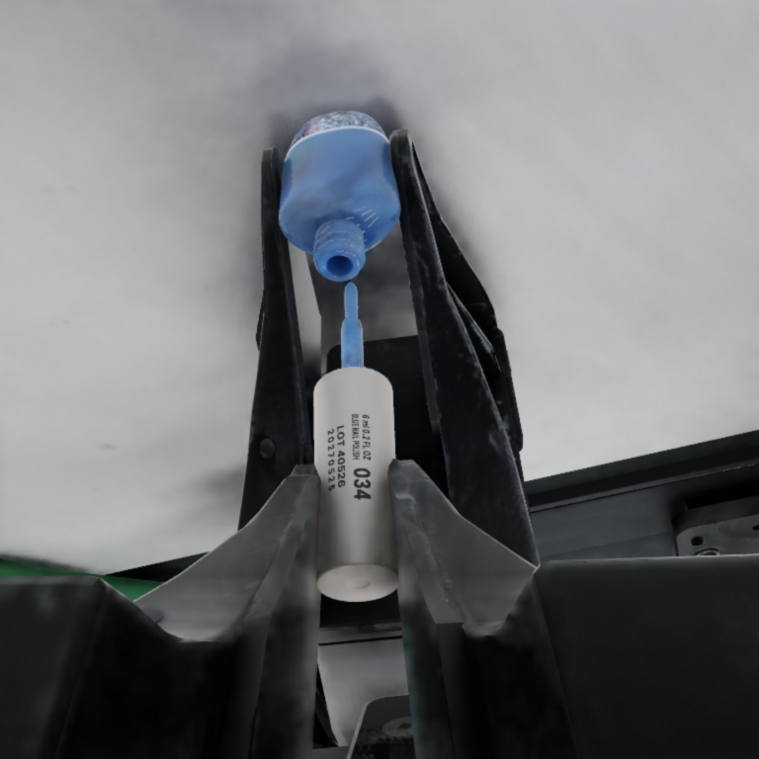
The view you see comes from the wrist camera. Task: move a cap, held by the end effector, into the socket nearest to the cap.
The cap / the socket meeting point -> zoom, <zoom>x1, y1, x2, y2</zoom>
<zoom>270, 230, 440, 400</zoom>
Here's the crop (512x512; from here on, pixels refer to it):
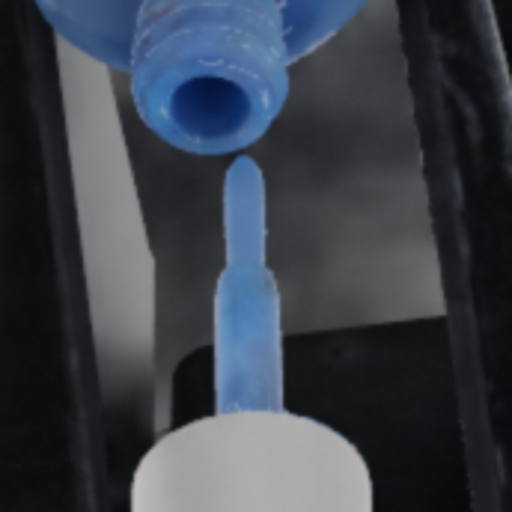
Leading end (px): [243, 162]
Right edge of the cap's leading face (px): [261, 162]
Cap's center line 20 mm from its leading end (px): [248, 342]
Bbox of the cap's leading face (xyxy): [226, 149, 260, 175]
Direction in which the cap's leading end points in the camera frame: [-0.04, -0.75, 0.66]
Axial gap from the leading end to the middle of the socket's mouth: 0.44 cm
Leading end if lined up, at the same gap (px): [210, 144]
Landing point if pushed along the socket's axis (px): [242, 125]
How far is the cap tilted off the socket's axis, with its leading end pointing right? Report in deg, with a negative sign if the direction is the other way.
0
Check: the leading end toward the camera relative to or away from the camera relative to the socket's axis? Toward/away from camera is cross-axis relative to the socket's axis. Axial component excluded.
Away
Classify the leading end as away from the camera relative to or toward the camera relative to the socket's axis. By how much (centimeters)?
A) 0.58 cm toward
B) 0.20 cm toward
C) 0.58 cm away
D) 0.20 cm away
D
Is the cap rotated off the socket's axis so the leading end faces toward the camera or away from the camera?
Away
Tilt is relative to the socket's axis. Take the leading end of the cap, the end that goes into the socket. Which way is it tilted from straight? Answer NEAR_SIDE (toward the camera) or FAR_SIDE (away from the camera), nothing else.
FAR_SIDE
